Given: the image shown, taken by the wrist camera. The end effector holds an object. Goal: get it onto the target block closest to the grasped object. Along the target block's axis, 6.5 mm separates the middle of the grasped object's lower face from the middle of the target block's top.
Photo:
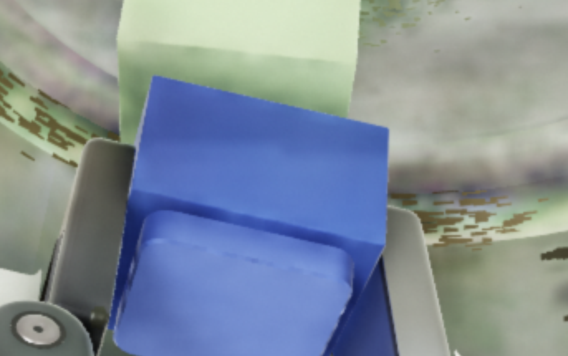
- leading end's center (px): (245, 173)
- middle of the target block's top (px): (231, 121)
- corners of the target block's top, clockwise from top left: (115, 36), (358, 62), (335, 198), (119, 174)
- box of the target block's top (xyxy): [115, 36, 358, 198]
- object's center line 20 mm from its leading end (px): (230, 295)
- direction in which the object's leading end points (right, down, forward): [0.15, -0.69, 0.71]
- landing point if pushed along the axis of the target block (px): (249, 134)
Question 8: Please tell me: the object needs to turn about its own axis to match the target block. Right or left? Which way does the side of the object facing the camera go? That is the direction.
left
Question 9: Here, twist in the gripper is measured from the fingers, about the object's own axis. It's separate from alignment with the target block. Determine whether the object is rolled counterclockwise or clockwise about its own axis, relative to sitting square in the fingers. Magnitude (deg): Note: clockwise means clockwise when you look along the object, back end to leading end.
counterclockwise, 1°
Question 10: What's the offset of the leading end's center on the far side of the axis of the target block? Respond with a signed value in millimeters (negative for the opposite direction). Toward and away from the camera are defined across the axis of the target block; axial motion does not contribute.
2.5
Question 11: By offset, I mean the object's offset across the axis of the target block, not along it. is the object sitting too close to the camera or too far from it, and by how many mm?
too far from the camera, 2.5 mm
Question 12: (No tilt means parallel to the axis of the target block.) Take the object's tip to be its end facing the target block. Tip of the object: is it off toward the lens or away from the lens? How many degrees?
Away from the lens, 4°
